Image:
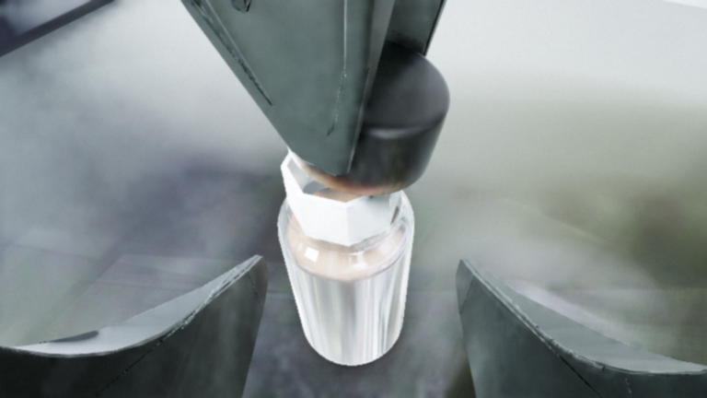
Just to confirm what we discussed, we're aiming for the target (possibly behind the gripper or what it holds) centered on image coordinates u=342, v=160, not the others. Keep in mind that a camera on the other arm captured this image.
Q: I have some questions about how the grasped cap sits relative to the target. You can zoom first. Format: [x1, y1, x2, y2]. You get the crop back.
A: [210, 0, 520, 310]
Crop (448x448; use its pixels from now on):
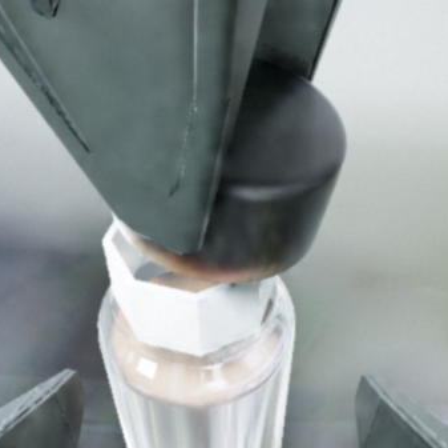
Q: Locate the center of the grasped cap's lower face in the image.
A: (215, 204)
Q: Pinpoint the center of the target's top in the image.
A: (191, 232)
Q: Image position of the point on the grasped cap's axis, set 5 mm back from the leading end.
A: (220, 182)
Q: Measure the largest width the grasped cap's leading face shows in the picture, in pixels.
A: 211
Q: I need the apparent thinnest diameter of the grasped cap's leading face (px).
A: 142
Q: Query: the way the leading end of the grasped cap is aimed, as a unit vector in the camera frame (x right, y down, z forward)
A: [-0.15, 0.64, 0.75]
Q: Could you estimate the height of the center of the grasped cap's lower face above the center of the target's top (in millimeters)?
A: 5
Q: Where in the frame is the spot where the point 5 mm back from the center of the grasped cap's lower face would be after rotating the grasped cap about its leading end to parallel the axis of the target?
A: (214, 182)
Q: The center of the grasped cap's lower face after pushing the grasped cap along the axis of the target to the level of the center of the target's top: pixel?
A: (215, 223)
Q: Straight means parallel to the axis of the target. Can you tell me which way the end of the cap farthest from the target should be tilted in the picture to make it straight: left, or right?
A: Left
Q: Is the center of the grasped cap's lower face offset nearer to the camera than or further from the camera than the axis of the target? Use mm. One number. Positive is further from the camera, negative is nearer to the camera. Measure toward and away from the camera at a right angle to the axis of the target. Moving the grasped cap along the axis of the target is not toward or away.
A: 2
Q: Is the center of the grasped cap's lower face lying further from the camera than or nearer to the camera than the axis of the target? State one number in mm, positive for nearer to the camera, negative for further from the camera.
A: -2
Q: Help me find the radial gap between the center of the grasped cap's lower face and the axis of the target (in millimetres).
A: 5
